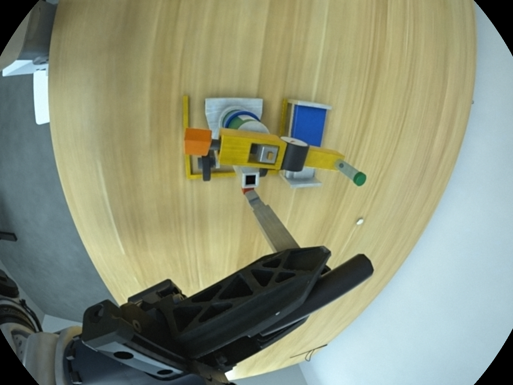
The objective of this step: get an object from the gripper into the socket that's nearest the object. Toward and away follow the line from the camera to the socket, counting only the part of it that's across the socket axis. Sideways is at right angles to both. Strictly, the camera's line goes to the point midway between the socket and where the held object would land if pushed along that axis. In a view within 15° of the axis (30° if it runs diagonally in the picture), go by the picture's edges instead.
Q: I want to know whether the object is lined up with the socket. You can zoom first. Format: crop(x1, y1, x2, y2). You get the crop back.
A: crop(190, 140, 290, 240)
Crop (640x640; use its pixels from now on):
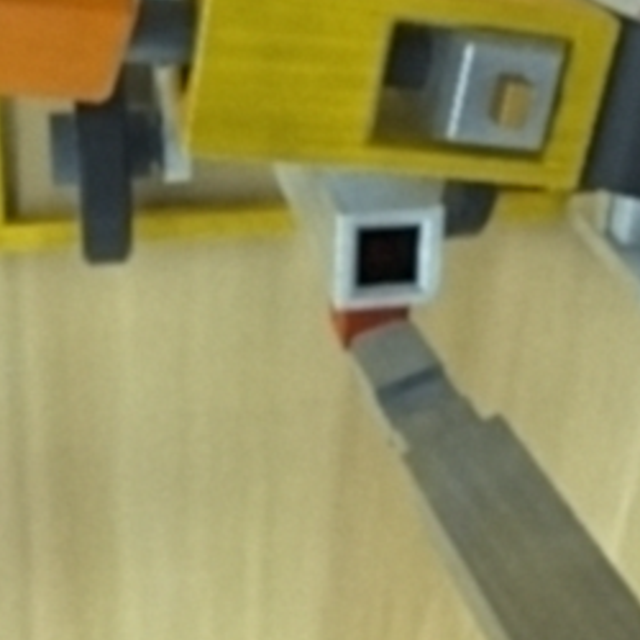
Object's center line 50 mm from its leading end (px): (530, 579)
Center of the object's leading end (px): (380, 348)
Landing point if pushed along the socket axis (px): (353, 292)
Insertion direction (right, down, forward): [-0.27, -0.49, 0.83]
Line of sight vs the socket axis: 30°
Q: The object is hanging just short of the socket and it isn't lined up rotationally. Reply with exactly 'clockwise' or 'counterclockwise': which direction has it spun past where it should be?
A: counterclockwise
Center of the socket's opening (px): (389, 259)
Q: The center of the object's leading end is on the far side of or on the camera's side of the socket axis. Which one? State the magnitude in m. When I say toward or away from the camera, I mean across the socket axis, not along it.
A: Far side, 0.002 m
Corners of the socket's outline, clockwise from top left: (355, 228), (427, 223), (423, 289), (352, 294)
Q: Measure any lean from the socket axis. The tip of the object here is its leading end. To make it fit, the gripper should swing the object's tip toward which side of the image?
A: Right
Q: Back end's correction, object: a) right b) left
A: b
